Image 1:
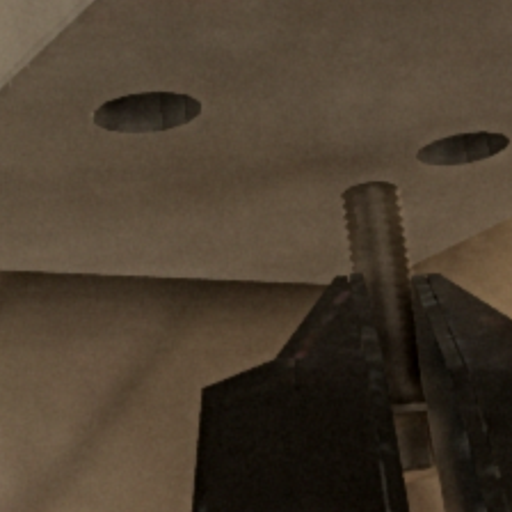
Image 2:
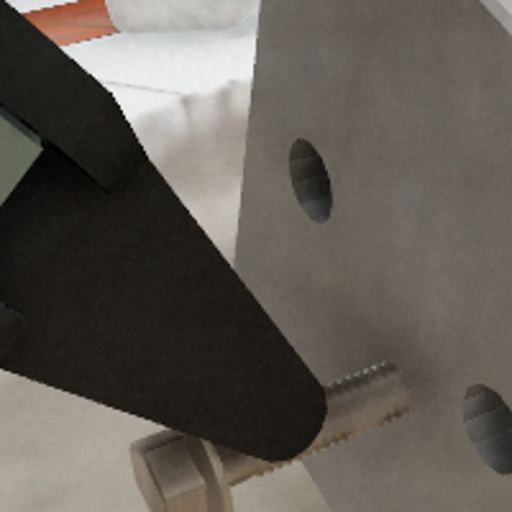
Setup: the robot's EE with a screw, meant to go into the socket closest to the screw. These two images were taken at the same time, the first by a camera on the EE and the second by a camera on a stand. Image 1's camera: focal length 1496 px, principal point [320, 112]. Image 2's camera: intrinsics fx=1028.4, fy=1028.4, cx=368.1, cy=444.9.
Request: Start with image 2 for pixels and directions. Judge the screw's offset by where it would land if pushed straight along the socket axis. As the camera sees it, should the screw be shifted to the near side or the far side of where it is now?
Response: the near side
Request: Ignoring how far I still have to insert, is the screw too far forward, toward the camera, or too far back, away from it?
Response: It's too far back.
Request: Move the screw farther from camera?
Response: No
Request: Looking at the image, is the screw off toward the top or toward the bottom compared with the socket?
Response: It's off toward the top of the image.
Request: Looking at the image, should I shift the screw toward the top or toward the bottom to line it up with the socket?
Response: Shift it toward the bottom of the image.
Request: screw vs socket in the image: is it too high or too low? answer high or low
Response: high
